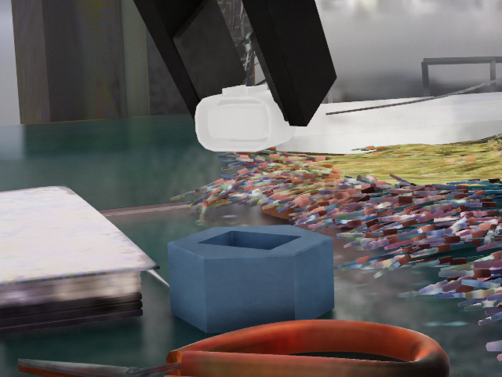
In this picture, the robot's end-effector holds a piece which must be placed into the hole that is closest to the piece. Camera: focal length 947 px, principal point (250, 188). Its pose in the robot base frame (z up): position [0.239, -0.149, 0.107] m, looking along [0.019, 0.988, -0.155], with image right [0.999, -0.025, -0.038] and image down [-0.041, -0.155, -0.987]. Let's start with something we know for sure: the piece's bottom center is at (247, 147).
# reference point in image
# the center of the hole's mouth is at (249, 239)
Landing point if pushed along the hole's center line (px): (251, 238)
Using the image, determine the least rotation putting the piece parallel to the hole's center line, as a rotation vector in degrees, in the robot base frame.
[-1, 1, 0]
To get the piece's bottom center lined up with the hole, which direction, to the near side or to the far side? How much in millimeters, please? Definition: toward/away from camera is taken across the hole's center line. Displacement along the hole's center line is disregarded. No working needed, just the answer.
2.4 mm to the near side
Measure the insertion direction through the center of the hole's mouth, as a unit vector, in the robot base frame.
[0.00, 0.00, -1.00]
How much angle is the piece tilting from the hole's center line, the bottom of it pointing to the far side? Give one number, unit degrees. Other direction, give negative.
1
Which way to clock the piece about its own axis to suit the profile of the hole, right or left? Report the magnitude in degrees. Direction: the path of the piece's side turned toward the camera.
7 deg left
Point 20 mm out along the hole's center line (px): (247, 184)
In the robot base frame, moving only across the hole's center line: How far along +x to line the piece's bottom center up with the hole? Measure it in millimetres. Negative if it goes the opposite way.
-0.7
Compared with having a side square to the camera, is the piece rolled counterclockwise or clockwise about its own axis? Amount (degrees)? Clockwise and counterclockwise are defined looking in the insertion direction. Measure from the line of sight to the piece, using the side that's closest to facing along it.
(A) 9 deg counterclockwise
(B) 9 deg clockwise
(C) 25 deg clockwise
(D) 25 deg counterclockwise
C
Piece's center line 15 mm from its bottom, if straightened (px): (246, 105)
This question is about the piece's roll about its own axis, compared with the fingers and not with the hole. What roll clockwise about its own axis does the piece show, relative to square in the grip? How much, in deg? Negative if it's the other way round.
-8
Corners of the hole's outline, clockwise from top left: (196, 243), (231, 230), (302, 236), (269, 250)
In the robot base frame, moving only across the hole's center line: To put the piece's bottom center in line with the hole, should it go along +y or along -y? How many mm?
2.4 mm -y
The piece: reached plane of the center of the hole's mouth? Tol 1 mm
No
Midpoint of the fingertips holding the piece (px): (264, 98)
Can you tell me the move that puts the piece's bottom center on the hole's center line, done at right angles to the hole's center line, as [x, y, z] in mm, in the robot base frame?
[-0.7, -2.4, 0.0]
